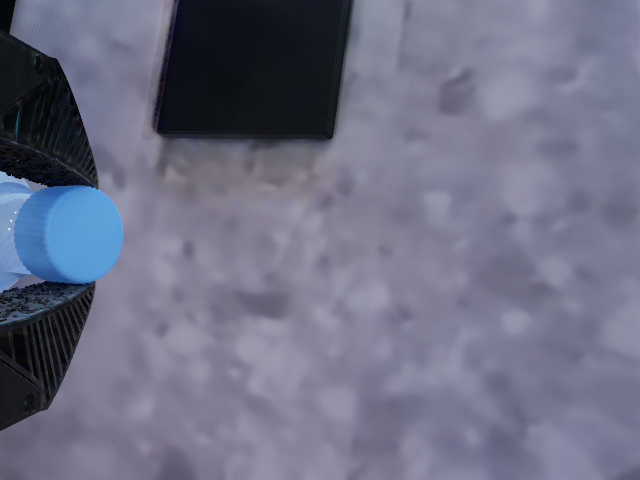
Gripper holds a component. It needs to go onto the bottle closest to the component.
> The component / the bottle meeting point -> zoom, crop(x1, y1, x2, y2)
crop(0, 200, 130, 330)
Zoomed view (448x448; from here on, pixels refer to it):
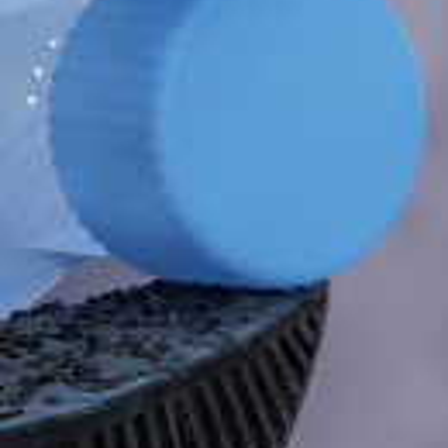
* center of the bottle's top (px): (111,117)
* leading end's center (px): (197,118)
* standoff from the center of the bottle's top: 5.0 mm
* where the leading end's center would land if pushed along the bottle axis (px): (159,114)
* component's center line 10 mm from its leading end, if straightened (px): (277,125)
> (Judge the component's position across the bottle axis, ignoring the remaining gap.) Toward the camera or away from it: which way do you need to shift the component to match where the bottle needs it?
Toward
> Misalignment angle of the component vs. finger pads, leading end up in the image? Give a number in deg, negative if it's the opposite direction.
0
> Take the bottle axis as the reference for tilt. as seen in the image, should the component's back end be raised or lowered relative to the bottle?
it should be lowered.
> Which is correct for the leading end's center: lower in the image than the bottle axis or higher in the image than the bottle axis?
higher
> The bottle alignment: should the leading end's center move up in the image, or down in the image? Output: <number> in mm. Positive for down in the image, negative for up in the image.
0.8
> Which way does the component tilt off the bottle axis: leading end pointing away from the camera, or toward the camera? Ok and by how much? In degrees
away, 3°
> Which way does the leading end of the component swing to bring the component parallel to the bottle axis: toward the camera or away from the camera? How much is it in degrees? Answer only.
toward, 3°
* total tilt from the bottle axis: 5°
